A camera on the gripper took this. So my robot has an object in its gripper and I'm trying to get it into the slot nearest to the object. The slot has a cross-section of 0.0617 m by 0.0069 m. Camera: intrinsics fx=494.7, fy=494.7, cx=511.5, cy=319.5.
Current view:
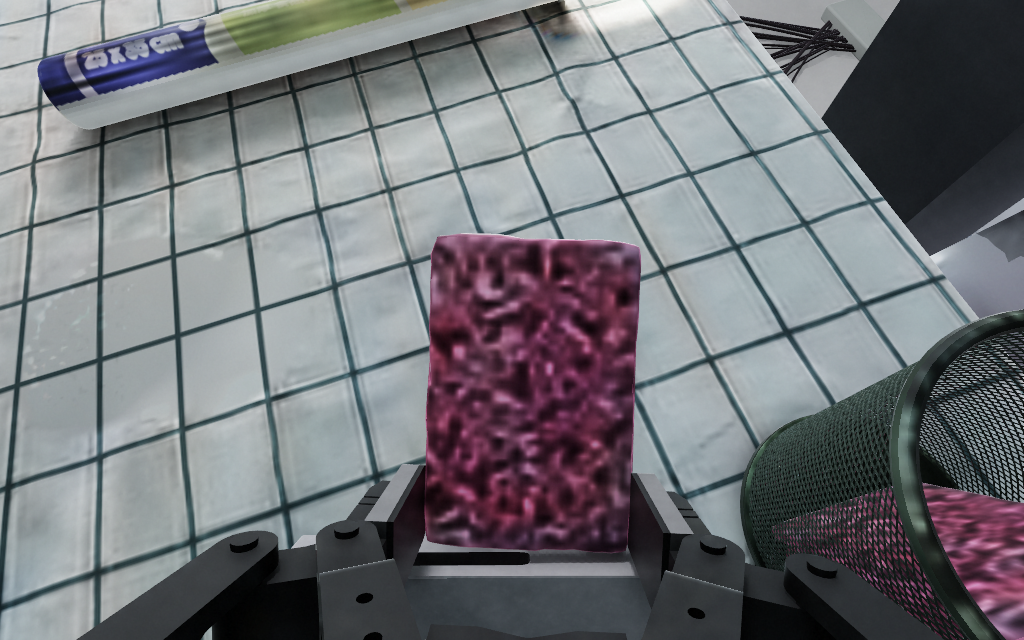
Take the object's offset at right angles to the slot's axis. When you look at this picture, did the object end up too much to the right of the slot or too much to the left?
right
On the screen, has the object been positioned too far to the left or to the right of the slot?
It has been positioned too far to the right.
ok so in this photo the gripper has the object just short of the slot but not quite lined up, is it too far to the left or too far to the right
too far to the right
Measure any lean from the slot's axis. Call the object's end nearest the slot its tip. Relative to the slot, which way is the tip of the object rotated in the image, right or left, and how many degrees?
Left, 4 degrees
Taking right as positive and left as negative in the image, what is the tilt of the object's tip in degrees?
-4°
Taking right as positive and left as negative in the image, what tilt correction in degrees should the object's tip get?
4°
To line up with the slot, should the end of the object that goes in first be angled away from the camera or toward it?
away
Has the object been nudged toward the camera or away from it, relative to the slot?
Toward it
